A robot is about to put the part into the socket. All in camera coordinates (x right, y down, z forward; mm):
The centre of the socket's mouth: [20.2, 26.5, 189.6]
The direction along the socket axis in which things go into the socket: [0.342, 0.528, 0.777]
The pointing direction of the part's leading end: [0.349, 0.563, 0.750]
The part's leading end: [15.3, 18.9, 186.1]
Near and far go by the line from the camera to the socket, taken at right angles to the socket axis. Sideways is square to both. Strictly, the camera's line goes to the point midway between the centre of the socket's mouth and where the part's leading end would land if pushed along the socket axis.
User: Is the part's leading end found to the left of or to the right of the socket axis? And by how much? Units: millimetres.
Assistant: 0 mm
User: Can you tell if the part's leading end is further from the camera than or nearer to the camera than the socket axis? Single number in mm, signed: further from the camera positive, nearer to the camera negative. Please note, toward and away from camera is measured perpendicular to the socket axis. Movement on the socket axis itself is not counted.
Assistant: 5
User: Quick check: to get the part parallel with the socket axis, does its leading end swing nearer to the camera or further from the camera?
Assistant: Further
